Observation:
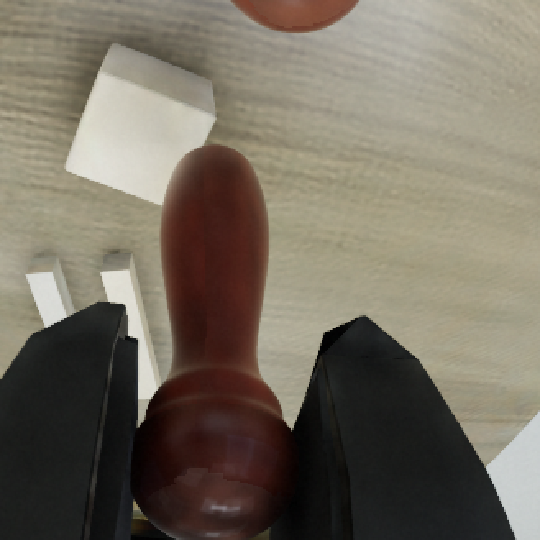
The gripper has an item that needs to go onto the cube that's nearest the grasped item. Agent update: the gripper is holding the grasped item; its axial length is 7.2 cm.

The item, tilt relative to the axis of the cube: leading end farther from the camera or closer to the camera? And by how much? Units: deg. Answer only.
farther, 1°
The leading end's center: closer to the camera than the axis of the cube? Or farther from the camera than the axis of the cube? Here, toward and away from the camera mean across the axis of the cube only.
closer
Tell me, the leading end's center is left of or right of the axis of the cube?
right
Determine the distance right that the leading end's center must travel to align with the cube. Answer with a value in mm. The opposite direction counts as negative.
-17.4
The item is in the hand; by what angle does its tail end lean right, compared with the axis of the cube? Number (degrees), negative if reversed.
-2
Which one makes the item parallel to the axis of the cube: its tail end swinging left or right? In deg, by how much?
right, 2°
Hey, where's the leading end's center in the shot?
(214, 181)
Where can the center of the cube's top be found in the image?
(136, 144)
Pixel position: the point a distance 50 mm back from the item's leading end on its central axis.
(214, 371)
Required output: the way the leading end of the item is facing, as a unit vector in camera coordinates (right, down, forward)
[0.07, -0.60, 0.80]
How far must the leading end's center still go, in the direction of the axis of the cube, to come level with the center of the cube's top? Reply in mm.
24.1 mm
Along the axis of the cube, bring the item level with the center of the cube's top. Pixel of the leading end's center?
(210, 133)
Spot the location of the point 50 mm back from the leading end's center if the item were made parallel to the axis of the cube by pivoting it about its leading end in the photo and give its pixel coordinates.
(225, 378)
